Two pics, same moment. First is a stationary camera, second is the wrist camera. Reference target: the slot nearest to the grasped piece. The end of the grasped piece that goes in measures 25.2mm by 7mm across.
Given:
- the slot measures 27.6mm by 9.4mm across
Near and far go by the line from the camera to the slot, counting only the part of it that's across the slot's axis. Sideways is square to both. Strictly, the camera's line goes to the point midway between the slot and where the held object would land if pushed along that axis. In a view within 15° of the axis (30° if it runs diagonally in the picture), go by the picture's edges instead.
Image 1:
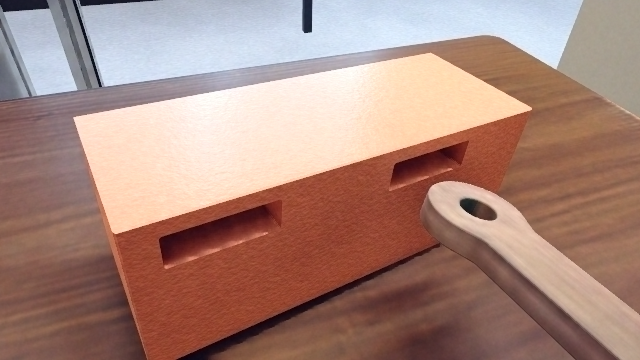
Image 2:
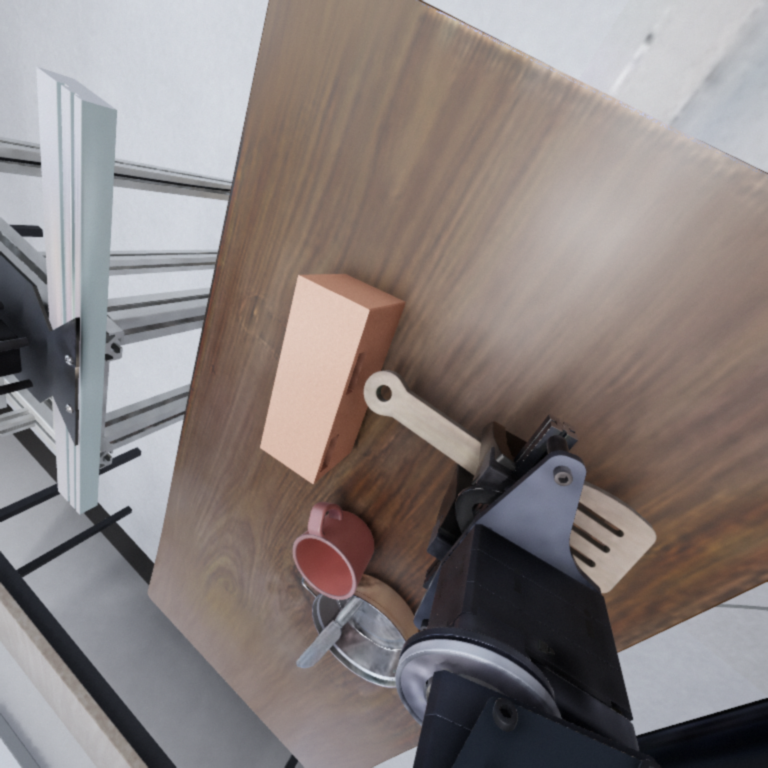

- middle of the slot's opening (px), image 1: (430, 165)
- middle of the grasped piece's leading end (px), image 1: (440, 191)
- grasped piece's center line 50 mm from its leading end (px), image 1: (608, 336)
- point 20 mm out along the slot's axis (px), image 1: (484, 207)
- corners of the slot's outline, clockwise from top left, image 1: (394, 163), (469, 139), (460, 166), (388, 191)
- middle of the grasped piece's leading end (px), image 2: (368, 380)
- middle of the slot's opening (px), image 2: (356, 373)
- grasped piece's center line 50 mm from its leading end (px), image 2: (440, 431)
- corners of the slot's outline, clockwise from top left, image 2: (359, 353), (367, 350), (353, 391), (345, 395)
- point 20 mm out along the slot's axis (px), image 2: (385, 389)
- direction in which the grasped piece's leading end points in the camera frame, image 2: [-0.79, -0.54, 0.29]
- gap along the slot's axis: 7.5 mm
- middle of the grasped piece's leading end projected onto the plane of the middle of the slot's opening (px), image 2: (358, 374)
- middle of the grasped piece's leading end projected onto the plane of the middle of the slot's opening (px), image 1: (422, 176)
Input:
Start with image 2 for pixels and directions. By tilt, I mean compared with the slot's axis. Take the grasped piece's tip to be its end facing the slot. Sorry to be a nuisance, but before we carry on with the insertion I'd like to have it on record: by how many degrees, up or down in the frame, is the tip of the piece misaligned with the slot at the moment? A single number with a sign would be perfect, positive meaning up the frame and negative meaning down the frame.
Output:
+6°
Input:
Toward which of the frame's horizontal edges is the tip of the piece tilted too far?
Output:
Toward the top edge
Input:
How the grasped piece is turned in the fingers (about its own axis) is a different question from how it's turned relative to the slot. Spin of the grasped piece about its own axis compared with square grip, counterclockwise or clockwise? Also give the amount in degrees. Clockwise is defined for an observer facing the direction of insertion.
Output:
clockwise, 12°
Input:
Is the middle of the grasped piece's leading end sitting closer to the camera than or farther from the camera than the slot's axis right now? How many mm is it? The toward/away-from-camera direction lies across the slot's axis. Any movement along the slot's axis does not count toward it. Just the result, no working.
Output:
farther, 3.9 mm
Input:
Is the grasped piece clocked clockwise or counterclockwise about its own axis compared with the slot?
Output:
clockwise
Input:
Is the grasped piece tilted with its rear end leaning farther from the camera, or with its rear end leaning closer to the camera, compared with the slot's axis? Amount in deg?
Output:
0°
